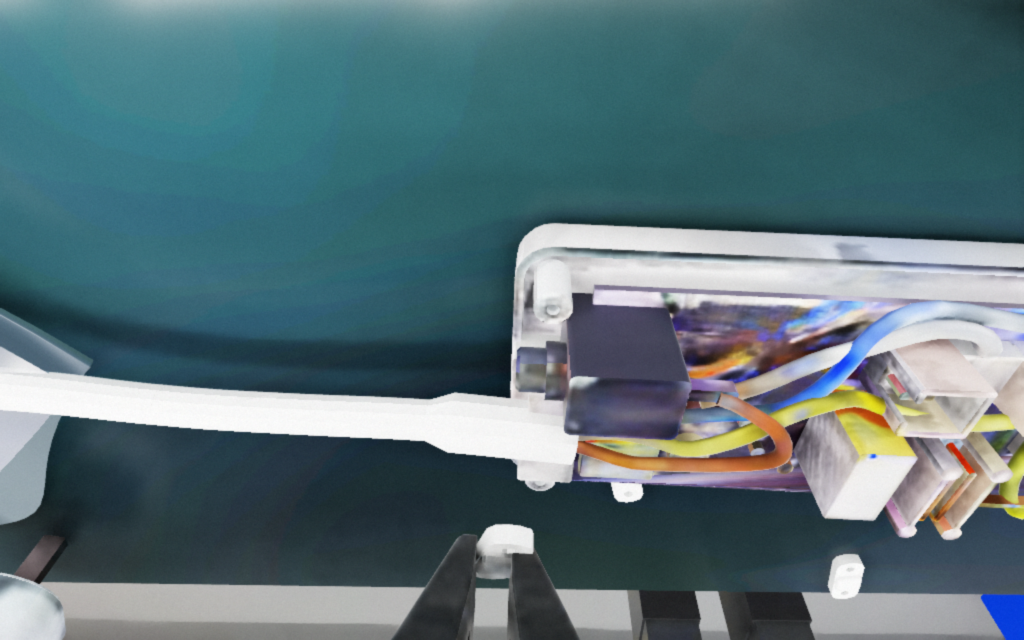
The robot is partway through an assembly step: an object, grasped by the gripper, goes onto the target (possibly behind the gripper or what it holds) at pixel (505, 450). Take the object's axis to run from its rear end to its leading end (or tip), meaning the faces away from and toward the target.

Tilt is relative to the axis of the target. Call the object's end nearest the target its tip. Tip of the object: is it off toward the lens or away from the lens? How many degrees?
Toward the lens, 14.4°

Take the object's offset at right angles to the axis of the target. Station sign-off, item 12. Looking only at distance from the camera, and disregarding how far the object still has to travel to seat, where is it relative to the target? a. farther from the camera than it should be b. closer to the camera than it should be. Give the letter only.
a
